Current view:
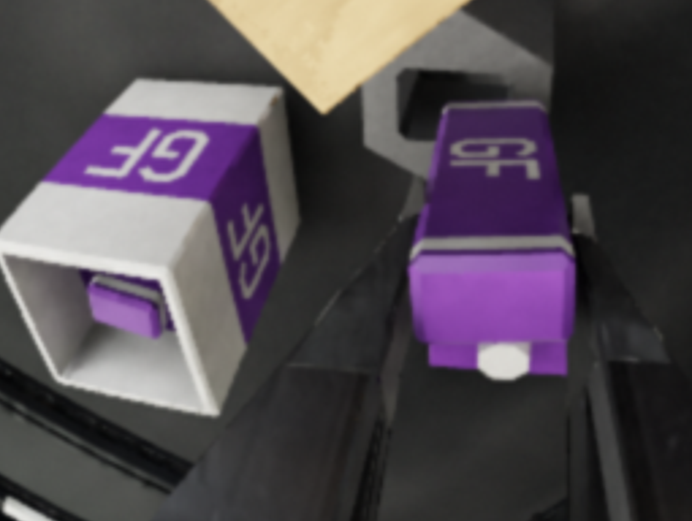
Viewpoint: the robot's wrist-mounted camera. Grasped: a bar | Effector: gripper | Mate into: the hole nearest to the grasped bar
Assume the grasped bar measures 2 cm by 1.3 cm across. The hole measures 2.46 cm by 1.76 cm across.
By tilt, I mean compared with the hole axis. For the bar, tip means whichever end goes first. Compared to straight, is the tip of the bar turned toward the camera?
No
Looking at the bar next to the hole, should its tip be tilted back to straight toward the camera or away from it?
Its tip should be tilted back toward the camera.
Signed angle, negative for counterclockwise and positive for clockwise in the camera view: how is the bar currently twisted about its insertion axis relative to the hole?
-5°
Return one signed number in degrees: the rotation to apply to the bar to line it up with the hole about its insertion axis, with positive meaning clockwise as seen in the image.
5
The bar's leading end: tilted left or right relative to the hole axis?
left
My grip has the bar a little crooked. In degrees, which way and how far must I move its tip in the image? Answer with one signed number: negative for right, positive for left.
-2°
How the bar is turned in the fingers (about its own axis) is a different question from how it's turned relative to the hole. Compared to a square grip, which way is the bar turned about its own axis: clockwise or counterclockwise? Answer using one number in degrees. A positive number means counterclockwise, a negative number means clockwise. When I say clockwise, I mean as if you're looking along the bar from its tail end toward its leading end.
7
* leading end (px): x=494, y=128
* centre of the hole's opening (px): x=454, y=108
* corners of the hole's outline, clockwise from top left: x=396, y=67, x=515, y=75, x=510, y=148, x=397, y=139
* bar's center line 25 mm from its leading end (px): x=494, y=178
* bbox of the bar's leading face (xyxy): [443, 96, 544, 159]
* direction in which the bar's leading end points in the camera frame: [0.01, -0.35, 0.94]
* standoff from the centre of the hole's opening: 8.2 mm
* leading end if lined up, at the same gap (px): x=449, y=128
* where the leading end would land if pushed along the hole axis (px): x=497, y=108
